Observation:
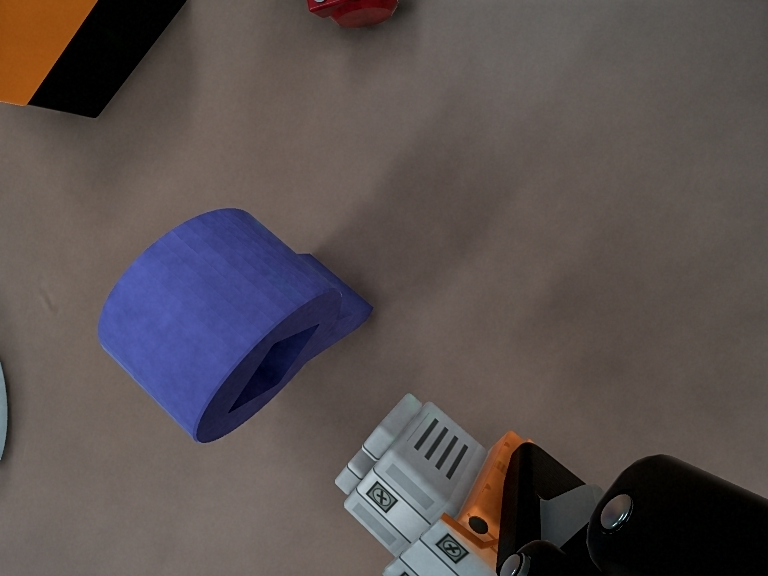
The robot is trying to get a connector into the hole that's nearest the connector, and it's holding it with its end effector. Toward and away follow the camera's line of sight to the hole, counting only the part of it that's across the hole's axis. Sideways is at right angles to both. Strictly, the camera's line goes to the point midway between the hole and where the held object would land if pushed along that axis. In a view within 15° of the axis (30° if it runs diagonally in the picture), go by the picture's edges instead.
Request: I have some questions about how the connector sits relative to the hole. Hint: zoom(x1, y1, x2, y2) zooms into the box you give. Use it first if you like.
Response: zoom(120, 126, 570, 576)
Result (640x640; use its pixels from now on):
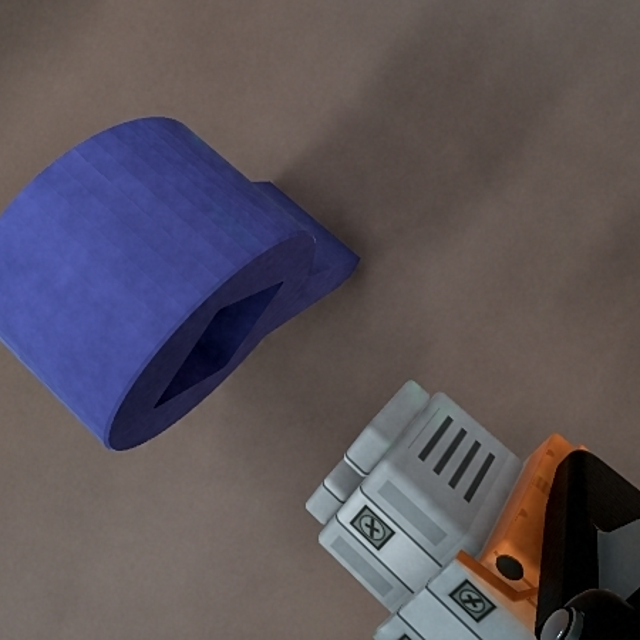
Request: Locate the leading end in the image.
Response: (357, 441)
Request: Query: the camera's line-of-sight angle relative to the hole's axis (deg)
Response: 76
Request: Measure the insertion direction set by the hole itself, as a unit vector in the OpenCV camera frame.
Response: [-0.75, -0.63, 0.19]
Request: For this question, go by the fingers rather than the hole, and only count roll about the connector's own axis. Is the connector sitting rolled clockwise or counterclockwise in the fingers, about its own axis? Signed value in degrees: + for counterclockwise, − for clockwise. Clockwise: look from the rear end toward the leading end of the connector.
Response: +12
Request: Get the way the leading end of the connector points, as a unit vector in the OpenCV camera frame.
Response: [-0.75, -0.63, 0.20]
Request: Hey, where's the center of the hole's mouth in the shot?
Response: (222, 341)
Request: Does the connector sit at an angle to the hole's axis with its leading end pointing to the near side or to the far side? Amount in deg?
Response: 1 degree to the far side
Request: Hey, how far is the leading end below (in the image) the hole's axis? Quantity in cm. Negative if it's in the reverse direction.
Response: -0.30
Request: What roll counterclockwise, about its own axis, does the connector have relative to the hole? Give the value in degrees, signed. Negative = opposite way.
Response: +12
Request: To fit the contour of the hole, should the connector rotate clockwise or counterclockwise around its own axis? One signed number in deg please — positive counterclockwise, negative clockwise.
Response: -12
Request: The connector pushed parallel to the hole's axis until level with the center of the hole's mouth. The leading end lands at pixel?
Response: (226, 322)
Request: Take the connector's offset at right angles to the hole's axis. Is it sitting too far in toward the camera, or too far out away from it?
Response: Too far in toward the camera
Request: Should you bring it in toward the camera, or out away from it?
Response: Out away from it
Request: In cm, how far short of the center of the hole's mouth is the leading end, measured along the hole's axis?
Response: 2.95 cm
